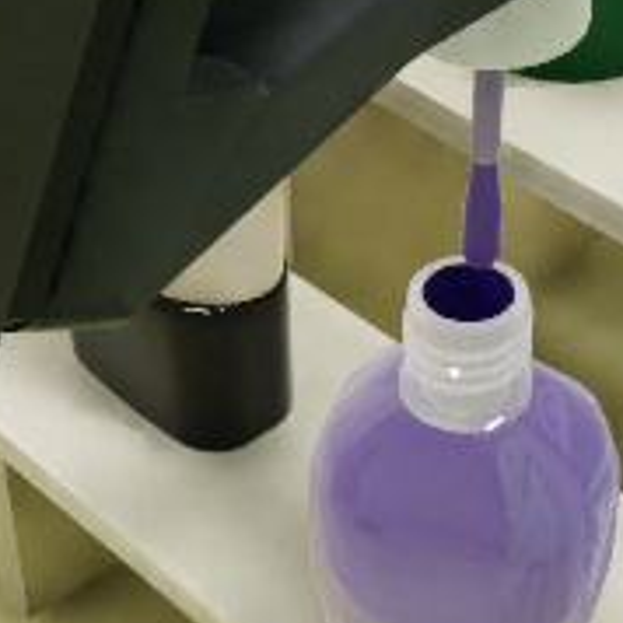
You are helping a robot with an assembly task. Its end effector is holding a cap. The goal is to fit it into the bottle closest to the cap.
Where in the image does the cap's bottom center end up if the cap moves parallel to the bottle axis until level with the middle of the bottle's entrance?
[479, 282]
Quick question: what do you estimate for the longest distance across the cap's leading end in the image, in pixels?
41 px
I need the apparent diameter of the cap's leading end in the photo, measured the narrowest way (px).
25 px
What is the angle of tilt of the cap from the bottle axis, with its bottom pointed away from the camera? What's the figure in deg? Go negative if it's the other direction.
-1
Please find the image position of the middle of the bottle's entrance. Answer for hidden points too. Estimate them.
[468, 291]
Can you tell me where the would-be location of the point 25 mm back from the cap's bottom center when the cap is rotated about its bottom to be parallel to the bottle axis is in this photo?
[487, 47]
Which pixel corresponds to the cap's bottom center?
[480, 260]
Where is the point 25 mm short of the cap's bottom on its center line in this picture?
[490, 44]
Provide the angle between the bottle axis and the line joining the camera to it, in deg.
50°
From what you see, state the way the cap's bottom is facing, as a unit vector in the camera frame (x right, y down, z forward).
[0.06, 0.74, 0.67]
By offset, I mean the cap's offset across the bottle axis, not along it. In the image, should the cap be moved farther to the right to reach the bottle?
No
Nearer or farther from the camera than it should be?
farther
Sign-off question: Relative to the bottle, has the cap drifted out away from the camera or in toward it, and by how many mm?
Out away from the camera, 1.4 mm
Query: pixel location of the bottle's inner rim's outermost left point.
[422, 290]
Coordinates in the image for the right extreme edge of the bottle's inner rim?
[514, 292]
